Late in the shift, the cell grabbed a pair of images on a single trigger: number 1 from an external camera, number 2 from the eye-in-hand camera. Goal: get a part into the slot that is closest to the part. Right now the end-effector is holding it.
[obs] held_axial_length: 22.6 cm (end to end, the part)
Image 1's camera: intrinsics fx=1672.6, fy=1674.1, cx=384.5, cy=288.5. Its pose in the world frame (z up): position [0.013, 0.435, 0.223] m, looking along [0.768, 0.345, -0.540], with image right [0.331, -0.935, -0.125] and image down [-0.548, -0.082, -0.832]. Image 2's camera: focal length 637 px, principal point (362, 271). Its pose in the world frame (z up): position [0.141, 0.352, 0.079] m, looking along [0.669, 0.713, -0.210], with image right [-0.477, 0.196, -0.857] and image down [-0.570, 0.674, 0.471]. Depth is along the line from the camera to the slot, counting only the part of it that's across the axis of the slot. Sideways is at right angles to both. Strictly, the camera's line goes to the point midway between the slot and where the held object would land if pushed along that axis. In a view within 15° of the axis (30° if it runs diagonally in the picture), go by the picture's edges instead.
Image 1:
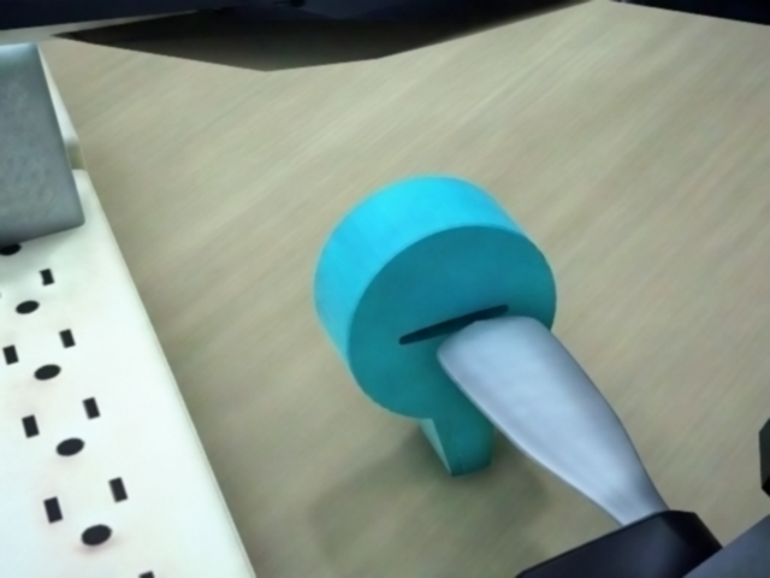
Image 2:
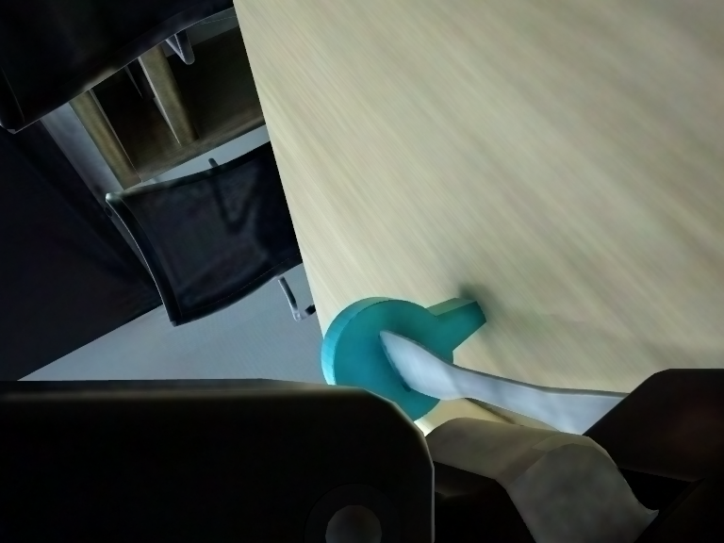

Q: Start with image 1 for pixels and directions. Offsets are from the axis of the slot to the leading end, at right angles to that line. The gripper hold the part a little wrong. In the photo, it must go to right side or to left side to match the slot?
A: Left side
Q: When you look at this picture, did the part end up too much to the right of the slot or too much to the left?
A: right
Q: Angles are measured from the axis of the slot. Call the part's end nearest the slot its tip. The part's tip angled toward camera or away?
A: toward
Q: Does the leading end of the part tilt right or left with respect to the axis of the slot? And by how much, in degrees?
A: Left, 0.9 degrees
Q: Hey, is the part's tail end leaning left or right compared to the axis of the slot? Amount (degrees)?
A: Right, 0.9 degrees
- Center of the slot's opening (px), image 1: (454, 325)
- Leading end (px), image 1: (476, 324)
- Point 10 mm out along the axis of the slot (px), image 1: (473, 350)
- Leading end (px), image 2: (391, 356)
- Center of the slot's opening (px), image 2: (394, 363)
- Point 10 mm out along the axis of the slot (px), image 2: (403, 367)
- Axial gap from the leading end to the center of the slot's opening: 3 mm
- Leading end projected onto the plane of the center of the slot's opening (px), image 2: (388, 355)
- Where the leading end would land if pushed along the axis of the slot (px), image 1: (470, 317)
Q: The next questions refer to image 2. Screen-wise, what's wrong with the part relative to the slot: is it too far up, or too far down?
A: It's too far up on the screen.
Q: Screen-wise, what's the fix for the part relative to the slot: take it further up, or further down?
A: Take it further down on the screen.
